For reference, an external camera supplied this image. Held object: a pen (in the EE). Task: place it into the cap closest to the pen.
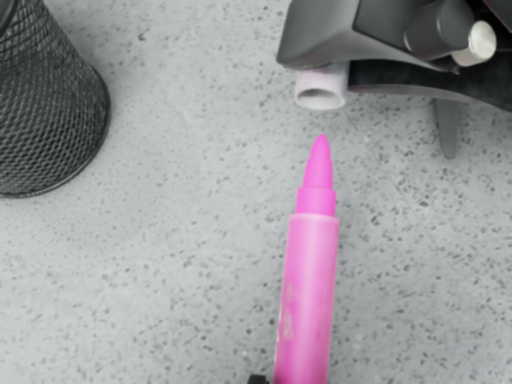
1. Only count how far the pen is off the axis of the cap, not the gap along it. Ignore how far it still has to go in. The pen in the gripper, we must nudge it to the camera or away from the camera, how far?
To the camera, 8.0 mm.
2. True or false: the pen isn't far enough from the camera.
False
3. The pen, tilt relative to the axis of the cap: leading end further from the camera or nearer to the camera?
nearer
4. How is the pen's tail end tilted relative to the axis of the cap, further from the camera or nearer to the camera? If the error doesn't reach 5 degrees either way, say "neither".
further
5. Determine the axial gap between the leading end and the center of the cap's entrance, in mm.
7.5
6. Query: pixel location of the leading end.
(322, 134)
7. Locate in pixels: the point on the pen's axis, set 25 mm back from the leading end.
(314, 216)
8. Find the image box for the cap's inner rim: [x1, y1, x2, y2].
[297, 88, 340, 109]
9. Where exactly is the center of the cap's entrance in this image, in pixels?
(318, 99)
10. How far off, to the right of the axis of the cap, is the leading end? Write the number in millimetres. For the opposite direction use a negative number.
2.2
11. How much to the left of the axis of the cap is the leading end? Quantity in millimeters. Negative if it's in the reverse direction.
-2.2
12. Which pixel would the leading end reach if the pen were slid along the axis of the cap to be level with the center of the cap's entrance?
(324, 112)
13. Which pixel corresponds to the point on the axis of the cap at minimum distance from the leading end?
(315, 122)
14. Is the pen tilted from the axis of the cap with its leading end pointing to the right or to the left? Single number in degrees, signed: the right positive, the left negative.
-1
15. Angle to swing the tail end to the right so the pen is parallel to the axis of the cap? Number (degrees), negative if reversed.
-1
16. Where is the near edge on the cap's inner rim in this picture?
(319, 89)
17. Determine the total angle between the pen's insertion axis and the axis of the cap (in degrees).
8
